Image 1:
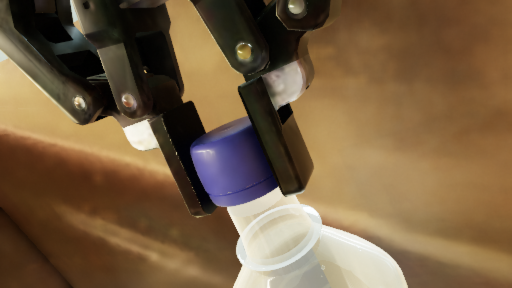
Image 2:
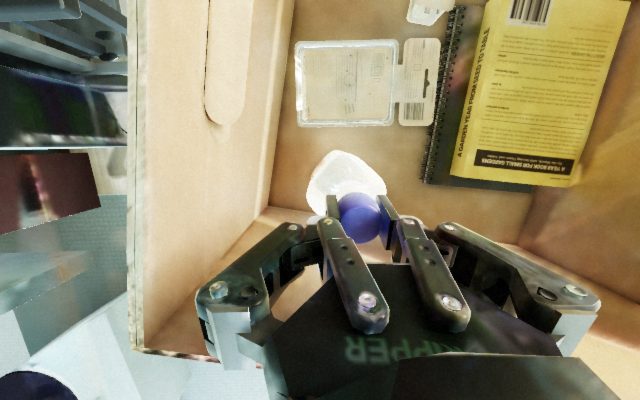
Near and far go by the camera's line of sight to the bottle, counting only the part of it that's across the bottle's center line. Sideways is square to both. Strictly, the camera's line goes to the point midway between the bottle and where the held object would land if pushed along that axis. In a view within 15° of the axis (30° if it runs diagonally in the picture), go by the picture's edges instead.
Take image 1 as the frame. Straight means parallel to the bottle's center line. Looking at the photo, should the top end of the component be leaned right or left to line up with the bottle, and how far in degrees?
Left, 4°

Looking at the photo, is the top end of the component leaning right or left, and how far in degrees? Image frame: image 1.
Right, 4°

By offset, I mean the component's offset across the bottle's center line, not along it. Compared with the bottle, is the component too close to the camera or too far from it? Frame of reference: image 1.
Too far

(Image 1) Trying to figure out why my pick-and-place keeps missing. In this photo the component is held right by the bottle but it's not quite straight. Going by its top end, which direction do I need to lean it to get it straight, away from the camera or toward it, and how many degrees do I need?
Toward the camera, 9°

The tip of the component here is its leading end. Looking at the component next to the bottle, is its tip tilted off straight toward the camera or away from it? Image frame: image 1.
Its tip is tilted off toward the camera.
